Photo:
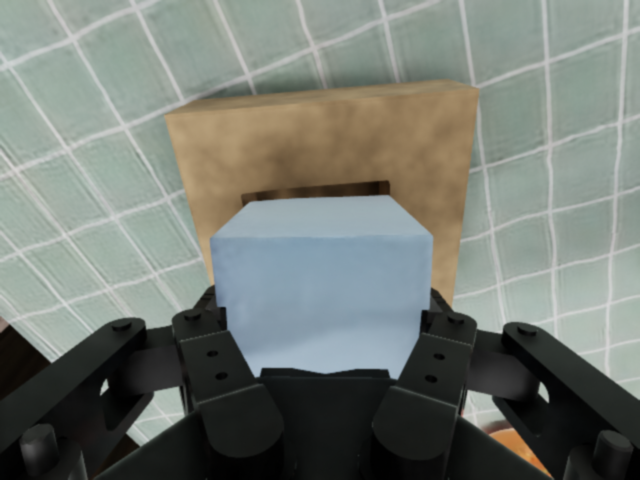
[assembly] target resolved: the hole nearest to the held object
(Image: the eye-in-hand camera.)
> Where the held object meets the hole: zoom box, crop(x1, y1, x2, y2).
crop(80, 80, 470, 470)
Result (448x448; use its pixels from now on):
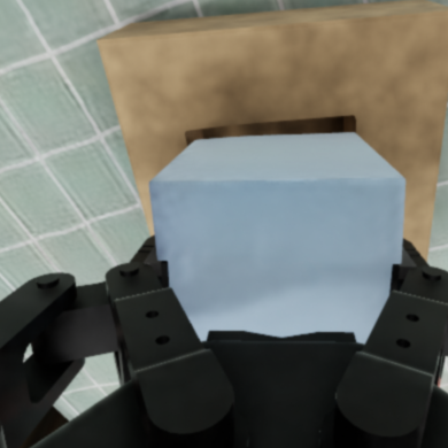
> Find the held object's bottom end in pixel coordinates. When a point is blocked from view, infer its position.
[277, 214]
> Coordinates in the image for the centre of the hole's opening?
[276, 198]
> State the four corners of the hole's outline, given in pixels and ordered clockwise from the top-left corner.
[183, 128], [356, 115], [353, 256], [210, 265]
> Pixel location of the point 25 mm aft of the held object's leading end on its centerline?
[277, 235]
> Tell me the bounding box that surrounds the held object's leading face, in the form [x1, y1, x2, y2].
[193, 131, 355, 287]
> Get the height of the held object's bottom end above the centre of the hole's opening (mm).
13.2
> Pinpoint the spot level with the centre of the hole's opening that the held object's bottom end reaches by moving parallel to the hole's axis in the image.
[276, 198]
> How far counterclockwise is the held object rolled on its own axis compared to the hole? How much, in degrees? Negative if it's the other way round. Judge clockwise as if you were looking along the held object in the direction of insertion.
-3
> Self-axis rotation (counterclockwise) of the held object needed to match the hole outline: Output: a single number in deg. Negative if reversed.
3
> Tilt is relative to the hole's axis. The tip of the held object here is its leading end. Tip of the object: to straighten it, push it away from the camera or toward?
Toward
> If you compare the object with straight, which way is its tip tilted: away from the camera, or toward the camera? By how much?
Away from the camera, 14 degrees
